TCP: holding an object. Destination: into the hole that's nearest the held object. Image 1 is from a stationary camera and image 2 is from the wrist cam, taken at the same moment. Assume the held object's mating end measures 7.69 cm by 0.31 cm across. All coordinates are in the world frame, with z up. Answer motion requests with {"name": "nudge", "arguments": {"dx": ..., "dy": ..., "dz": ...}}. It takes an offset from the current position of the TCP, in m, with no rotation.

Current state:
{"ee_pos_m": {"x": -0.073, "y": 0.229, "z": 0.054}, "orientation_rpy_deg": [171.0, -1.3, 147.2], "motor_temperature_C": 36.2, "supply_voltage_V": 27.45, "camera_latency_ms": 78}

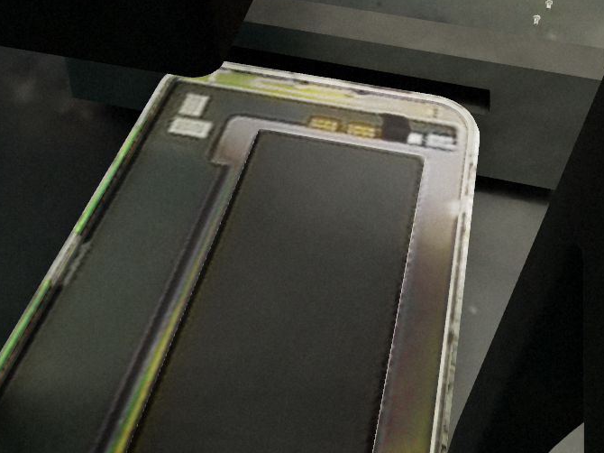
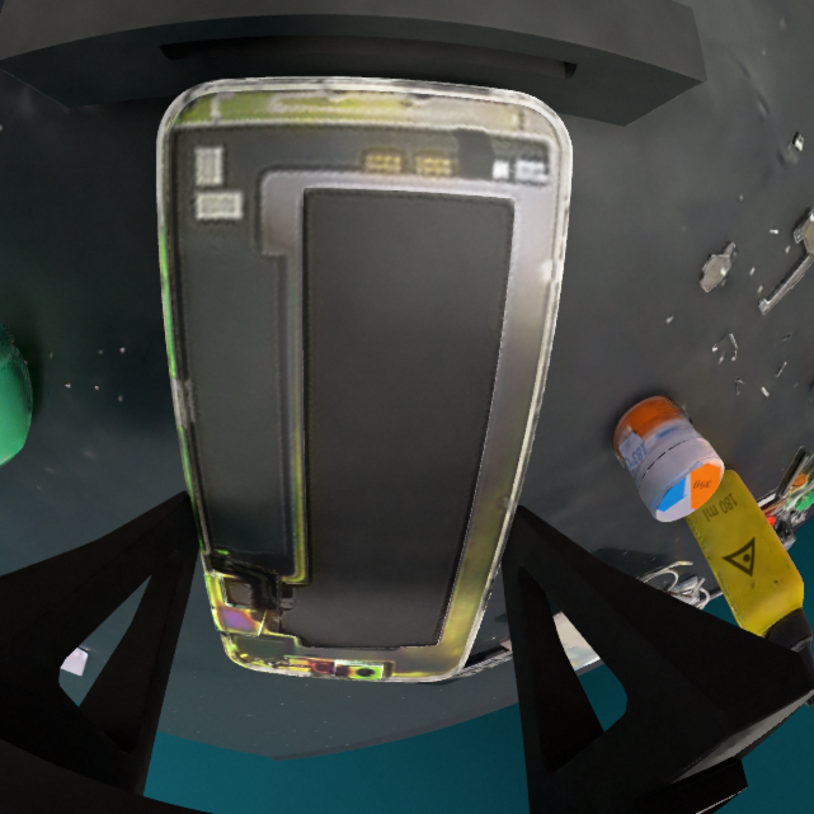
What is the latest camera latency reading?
78 ms
